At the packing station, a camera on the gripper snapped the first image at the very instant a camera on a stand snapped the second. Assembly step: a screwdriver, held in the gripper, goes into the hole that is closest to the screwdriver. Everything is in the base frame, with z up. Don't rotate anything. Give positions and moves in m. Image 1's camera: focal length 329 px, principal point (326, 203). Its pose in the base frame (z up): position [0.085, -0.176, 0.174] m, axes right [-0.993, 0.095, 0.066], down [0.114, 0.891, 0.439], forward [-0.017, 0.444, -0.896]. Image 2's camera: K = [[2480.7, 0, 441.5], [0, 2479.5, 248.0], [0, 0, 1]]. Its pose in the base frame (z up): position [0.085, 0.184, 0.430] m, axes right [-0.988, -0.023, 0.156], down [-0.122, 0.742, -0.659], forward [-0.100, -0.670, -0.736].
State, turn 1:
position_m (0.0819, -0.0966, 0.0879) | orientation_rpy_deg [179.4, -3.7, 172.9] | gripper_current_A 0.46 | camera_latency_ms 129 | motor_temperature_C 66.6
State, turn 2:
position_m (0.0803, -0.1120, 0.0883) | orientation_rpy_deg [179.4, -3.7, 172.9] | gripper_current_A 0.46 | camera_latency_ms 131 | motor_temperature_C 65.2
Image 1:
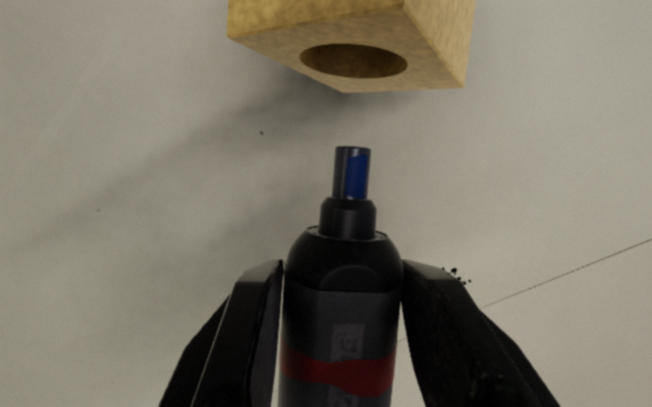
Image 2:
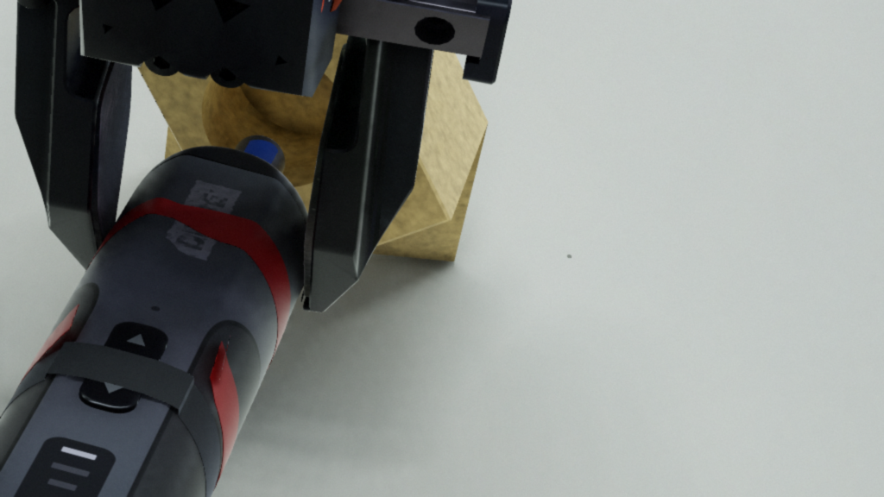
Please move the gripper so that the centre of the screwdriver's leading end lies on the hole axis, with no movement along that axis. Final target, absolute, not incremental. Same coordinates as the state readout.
(0.0824, -0.1115, 0.0856)
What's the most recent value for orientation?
[179.4, -3.7, 172.9]
